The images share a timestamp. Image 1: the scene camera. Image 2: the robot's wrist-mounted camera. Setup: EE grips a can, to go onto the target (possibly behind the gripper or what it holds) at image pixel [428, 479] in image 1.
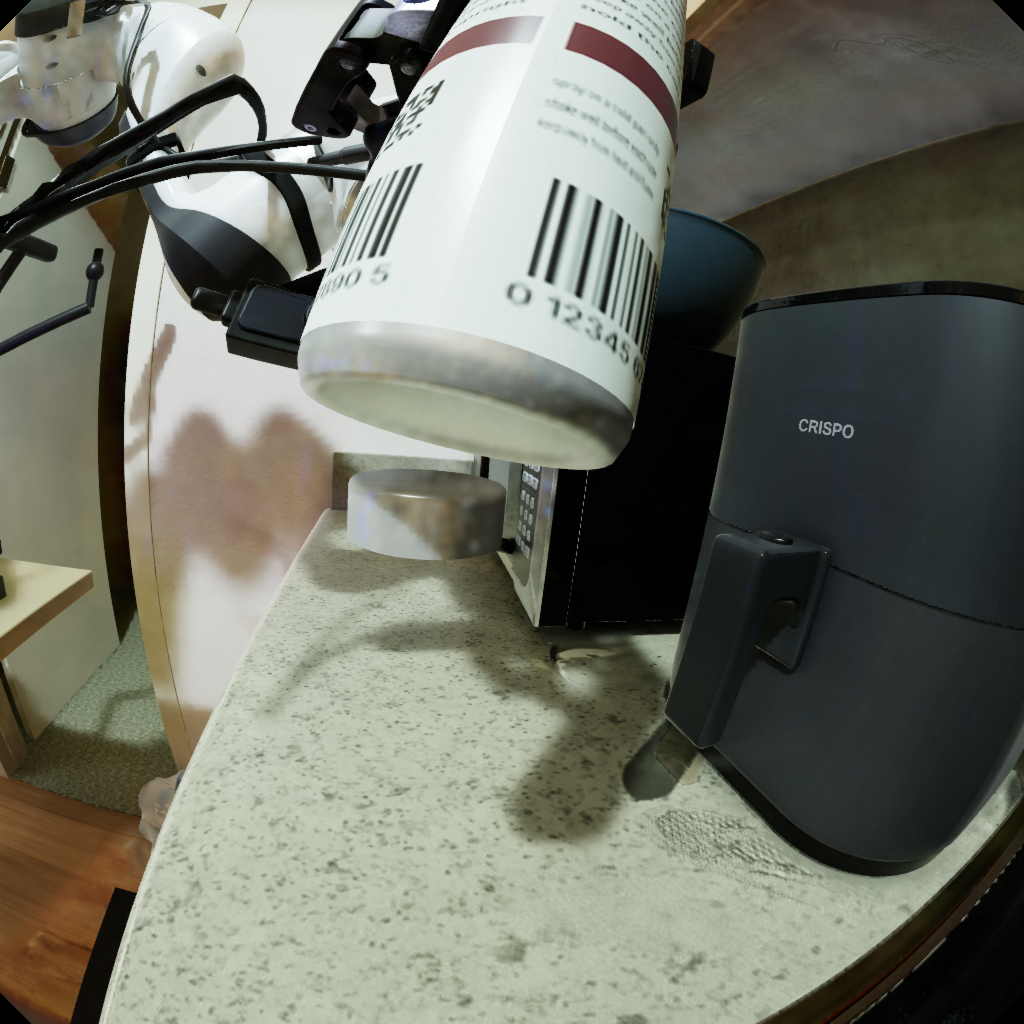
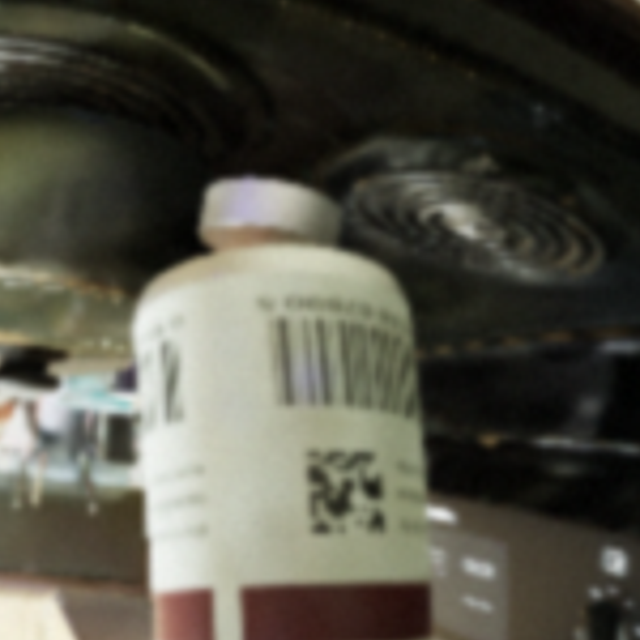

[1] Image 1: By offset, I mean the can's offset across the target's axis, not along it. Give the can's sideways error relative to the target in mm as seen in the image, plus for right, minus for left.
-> +4 mm

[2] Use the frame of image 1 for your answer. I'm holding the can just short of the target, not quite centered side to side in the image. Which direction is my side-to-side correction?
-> Leftward.

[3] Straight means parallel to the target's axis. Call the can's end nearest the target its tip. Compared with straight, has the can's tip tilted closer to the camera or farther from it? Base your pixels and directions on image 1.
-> Closer to the camera.

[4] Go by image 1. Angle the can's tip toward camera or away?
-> away

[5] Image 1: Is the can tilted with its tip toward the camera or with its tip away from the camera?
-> It's tilted 12° with its tip toward the camera.

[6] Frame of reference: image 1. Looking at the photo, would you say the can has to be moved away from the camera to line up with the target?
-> Yes

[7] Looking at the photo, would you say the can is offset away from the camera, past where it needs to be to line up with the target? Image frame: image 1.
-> No

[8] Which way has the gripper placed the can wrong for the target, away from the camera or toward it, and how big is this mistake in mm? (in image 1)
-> Toward the camera, 3 mm.

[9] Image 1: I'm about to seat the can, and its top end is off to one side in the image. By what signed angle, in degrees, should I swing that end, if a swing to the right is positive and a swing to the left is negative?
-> -9°

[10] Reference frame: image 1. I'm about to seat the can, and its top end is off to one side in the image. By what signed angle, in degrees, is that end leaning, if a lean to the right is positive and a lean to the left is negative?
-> 9°

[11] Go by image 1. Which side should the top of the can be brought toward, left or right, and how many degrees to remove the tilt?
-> Left, 9°
